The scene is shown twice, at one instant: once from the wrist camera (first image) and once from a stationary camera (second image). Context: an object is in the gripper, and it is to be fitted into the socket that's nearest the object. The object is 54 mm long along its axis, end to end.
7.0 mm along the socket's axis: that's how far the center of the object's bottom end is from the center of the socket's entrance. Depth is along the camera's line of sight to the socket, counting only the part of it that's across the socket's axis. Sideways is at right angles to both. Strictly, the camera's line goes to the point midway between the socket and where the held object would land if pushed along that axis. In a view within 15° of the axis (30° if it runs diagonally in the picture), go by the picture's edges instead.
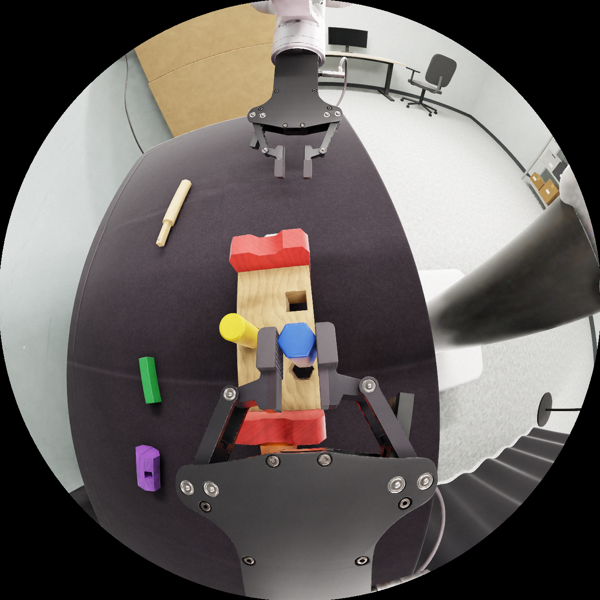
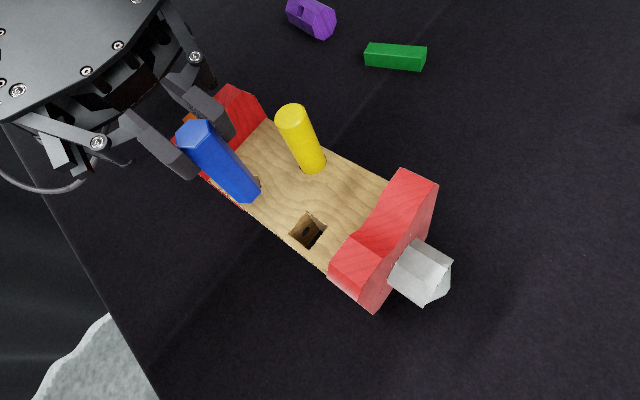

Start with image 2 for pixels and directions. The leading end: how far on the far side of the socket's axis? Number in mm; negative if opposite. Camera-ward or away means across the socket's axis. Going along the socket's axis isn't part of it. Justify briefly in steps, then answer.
Leading end at (248, 191), socket at (247, 186)
Gap along the axis ≈ 7.0 mm
Pushed straight in, it lands at (253, 197)
Its miss has a component of 11.8 px towards the camera
Scale that way ≈ 1.3 px/mm
Offset = 11.8 / 1.3 = 9.1 mm
Answer: -9.1

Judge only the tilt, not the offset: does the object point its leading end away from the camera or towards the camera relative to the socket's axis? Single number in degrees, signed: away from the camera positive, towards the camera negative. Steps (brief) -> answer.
Leading end at (248, 191)
50 mm back along its center line: (197, 138)
If it were straight, that would be at (190, 136)
The difference has a component of 5.8 px towards the camera
At about 1.56 px/mm, that's 5.8 / 1.56 = 3.7 mm
Its tail end leans asin(3.7 / 50) = 4° that way, so its leading end points away from the camera
Answer: 4
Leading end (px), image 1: (304, 356)
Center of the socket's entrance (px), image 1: (301, 369)
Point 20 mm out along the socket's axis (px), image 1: (299, 370)
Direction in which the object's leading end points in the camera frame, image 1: [0.08, 0.39, 0.92]
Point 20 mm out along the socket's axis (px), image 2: (230, 169)
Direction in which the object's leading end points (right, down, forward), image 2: [0.18, 0.41, 0.89]
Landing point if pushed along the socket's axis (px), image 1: (304, 356)
